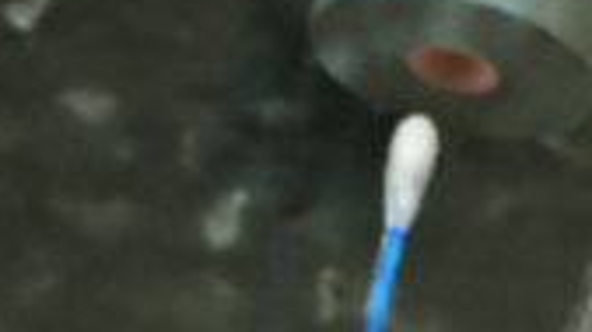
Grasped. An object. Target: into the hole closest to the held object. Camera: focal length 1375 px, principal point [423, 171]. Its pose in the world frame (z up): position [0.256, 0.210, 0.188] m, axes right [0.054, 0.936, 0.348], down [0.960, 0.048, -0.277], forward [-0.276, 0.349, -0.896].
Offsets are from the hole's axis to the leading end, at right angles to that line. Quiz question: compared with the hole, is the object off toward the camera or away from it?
Away from it
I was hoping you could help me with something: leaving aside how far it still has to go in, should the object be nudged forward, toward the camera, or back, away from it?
forward
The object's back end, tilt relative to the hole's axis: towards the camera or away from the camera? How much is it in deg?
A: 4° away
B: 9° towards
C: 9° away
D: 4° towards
B
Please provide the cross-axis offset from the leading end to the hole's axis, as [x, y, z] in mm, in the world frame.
[0.4, 1.1, 4.8]
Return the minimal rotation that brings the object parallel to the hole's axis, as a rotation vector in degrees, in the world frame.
[3, 8, 0]
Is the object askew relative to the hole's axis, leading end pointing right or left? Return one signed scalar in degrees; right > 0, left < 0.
-2
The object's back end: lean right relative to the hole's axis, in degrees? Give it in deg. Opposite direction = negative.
+2
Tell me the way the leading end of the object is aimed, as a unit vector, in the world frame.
[-0.94, 0.31, -0.15]
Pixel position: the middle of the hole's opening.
[452, 69]
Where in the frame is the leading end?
[420, 119]
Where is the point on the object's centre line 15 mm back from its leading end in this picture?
[397, 220]
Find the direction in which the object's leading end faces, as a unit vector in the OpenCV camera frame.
[0.18, -0.84, 0.50]
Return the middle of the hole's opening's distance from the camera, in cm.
17.5 cm
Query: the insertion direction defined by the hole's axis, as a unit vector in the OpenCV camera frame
[0.24, -0.90, 0.37]
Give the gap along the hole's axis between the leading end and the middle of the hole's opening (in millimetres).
5.9
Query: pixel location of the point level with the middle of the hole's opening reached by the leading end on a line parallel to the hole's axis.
[431, 79]
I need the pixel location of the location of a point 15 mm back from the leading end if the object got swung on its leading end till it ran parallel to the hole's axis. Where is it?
[391, 226]
